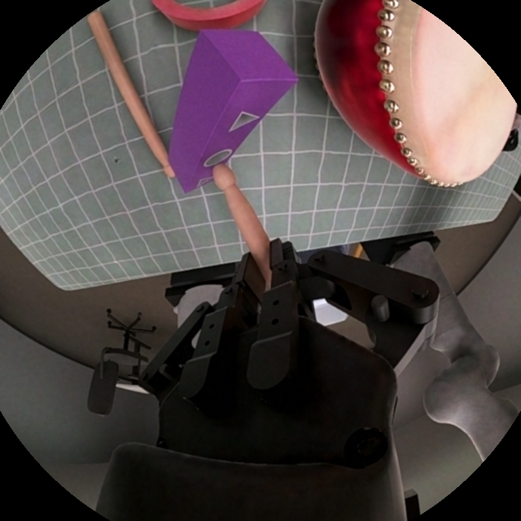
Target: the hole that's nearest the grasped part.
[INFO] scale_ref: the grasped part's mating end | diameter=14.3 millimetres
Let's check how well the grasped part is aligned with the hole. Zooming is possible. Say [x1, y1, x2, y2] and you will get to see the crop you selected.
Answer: [170, 130, 280, 240]
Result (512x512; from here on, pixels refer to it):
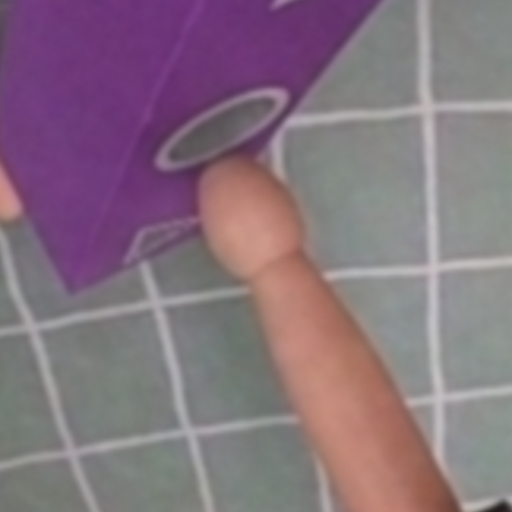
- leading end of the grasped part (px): [219, 160]
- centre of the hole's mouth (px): [222, 129]
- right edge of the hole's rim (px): [276, 101]
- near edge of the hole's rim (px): [213, 113]
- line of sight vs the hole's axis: 73°
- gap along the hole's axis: 0.0043 m
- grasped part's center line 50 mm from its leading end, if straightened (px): [379, 449]
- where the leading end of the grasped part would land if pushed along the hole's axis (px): [206, 137]
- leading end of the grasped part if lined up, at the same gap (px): [235, 152]
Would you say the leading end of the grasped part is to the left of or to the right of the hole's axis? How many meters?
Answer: left, 0.0026 m
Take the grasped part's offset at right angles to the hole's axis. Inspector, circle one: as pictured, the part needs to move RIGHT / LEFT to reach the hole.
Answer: Right
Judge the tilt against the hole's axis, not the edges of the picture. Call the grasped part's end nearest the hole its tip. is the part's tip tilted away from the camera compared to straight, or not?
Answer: yes
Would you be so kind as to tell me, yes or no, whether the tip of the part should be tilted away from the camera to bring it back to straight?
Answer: No
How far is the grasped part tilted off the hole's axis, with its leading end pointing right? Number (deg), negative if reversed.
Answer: +1
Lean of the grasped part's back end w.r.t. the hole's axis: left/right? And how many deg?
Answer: left, 1°
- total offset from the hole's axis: 0.0026 m
